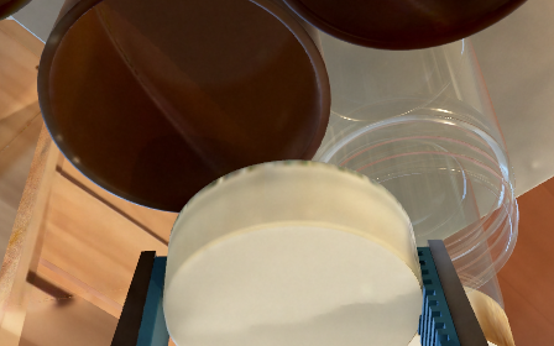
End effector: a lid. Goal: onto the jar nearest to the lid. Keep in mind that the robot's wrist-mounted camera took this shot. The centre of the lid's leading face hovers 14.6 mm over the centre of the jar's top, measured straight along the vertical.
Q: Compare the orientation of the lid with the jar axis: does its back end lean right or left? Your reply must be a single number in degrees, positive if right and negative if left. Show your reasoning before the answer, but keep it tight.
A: Leading end at [291, 253]
20 mm back along its center line: [294, 315]
If it were straight, that would be at [294, 315]
The difference has a component of 0.0 px right
At about 4.27 px/mm, that's 0.0 / 4.27 = 0.0 mm
Its back end leans asin(0.0 / 20) = 0° that way
Answer: 0

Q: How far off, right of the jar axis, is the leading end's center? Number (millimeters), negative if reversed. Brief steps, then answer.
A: Leading end at [291, 253], jar at [415, 245]
Gap along the axis ≈ 14.6 mm
Pushed straight on, it lands at [289, 213]
Its miss has a component of 121.1 px left
Scale that way ≈ 3.75 px/mm
Offset = 121.1 / 3.75 = 32.3 mm
Answer: -32.3

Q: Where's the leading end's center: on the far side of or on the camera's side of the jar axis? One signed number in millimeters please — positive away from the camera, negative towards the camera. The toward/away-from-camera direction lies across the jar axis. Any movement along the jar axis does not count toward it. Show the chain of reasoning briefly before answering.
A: Leading end at [291, 253], jar at [415, 245]
Gap along the axis ≈ 14.6 mm
Pushed straight on, it lands at [289, 213]
Its miss has a component of 46.6 px towards the camera
Scale that way ≈ 2.63 px/mm
Offset = 46.6 / 2.63 = 17.7 mm
Answer: -17.7

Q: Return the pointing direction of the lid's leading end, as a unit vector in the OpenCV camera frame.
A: [-0.02, -0.72, 0.69]

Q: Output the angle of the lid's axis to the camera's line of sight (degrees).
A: 46°
